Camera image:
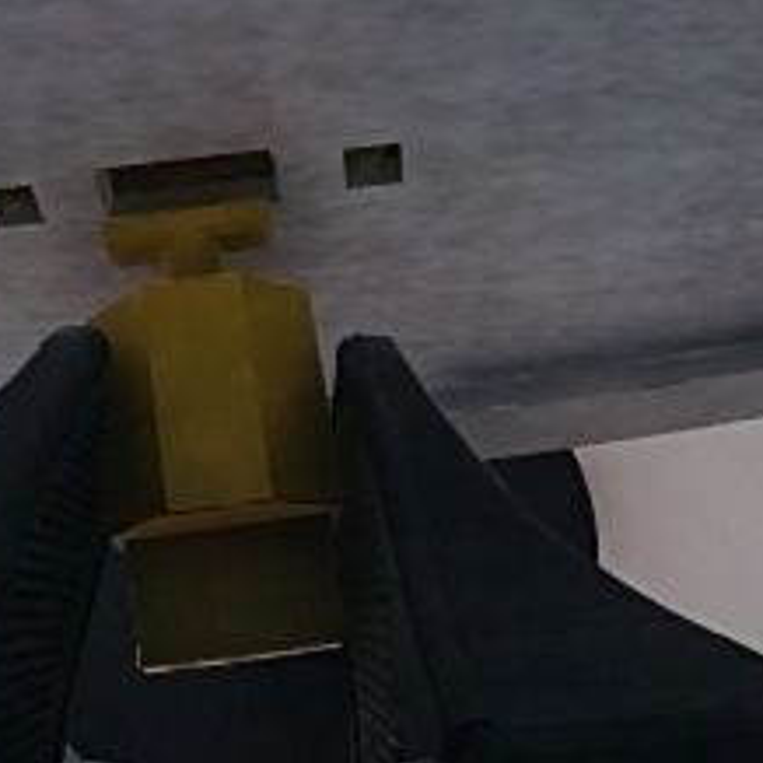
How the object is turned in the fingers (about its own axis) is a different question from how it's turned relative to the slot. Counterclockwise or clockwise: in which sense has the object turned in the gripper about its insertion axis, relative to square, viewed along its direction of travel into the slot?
Counterclockwise
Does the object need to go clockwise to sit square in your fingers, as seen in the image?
Yes
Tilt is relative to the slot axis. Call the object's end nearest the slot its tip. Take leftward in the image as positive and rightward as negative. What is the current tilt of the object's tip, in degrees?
8°
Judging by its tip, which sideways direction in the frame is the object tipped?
Left
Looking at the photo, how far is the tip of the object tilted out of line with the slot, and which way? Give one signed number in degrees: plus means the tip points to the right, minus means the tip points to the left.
-8°
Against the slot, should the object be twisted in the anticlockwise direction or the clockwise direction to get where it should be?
anticlockwise
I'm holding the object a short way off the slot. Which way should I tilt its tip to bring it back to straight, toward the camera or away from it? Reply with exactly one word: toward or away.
away
